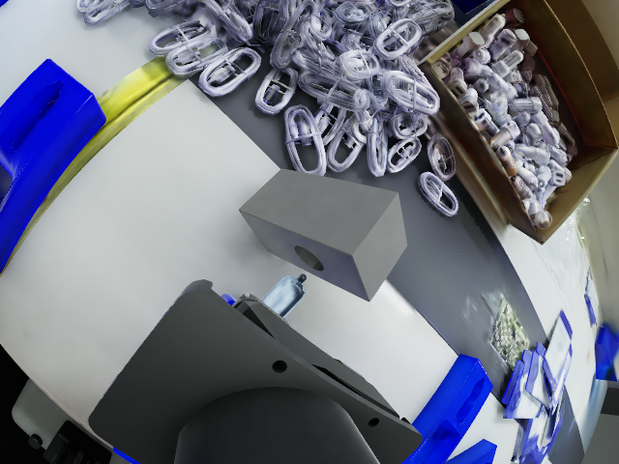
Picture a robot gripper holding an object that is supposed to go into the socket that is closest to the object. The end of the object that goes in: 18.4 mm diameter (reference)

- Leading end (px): (305, 274)
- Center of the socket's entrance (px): (308, 258)
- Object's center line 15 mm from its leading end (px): (289, 291)
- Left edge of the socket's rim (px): (294, 246)
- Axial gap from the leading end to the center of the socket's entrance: 10.3 mm
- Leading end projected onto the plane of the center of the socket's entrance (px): (315, 263)
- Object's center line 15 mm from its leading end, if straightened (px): (290, 292)

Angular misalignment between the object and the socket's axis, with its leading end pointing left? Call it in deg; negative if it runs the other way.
-4

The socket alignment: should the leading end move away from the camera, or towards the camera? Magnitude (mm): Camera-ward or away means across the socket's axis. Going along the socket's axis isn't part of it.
1.3 mm away

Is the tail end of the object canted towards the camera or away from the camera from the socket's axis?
Away

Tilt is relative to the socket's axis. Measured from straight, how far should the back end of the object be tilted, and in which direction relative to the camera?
13°, toward the camera
